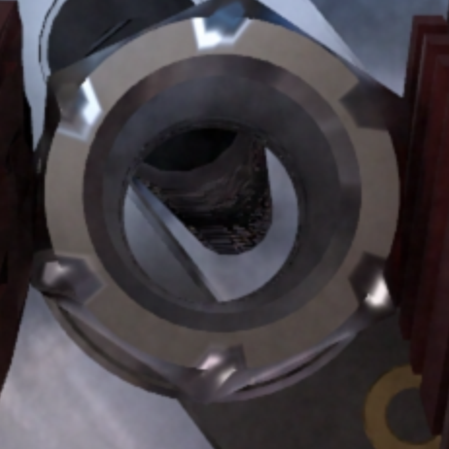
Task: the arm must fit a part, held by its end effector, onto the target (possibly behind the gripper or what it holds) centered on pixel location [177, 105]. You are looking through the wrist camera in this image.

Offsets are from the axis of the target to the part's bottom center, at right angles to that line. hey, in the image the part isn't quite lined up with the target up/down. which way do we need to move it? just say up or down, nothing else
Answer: up

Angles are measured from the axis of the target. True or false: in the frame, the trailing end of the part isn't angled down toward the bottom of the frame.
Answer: False

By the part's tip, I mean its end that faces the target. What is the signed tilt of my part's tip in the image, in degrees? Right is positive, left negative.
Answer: -6°

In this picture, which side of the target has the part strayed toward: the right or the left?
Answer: It has strayed toward the right.
